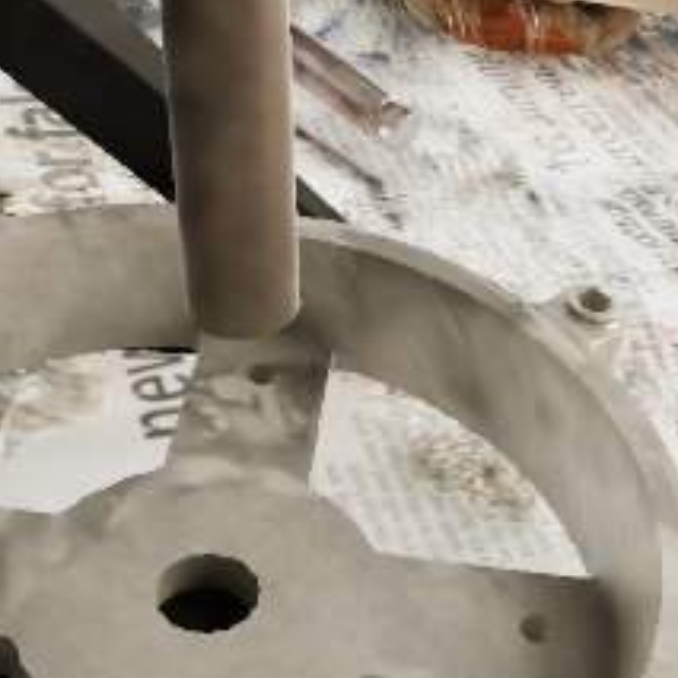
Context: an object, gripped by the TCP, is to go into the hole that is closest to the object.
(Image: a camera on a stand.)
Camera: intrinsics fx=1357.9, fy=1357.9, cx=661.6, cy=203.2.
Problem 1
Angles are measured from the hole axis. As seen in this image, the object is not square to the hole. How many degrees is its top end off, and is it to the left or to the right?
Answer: 9.0 degrees, to the left

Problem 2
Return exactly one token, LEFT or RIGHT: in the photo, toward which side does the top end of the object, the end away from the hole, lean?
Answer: LEFT

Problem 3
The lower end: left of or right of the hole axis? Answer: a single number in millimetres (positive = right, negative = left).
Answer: 0

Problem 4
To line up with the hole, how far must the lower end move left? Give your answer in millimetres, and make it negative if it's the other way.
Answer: 0
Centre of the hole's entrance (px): (207, 592)
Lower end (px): (243, 306)
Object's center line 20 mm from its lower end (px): (227, 56)
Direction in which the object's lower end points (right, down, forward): [-0.11, 0.84, 0.53]
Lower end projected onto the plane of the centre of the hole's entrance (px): (203, 591)
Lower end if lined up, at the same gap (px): (249, 307)
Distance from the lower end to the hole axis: 0 mm
